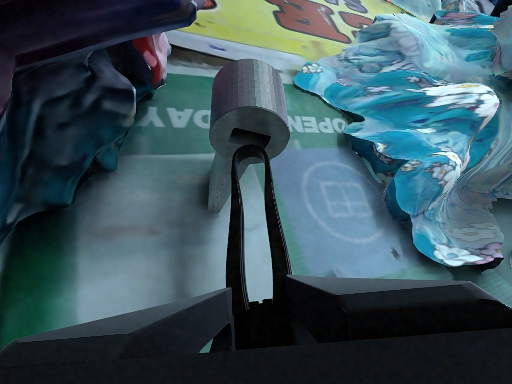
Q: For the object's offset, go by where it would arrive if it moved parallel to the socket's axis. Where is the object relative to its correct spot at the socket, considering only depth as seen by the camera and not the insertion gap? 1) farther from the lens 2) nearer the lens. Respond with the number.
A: 1
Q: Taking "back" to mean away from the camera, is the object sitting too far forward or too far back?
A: too far back
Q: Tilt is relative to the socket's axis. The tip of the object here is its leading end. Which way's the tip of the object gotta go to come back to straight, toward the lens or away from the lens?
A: Away
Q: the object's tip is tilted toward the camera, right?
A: yes
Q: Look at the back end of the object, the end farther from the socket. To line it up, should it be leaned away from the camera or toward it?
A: Toward it
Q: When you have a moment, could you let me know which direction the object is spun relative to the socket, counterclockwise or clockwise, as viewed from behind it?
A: Counterclockwise
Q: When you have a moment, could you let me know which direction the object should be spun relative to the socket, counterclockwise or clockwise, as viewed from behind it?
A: Clockwise
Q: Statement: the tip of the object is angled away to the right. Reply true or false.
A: false
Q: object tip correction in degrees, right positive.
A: 2
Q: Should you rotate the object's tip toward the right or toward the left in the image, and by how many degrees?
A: Toward the right, 2°
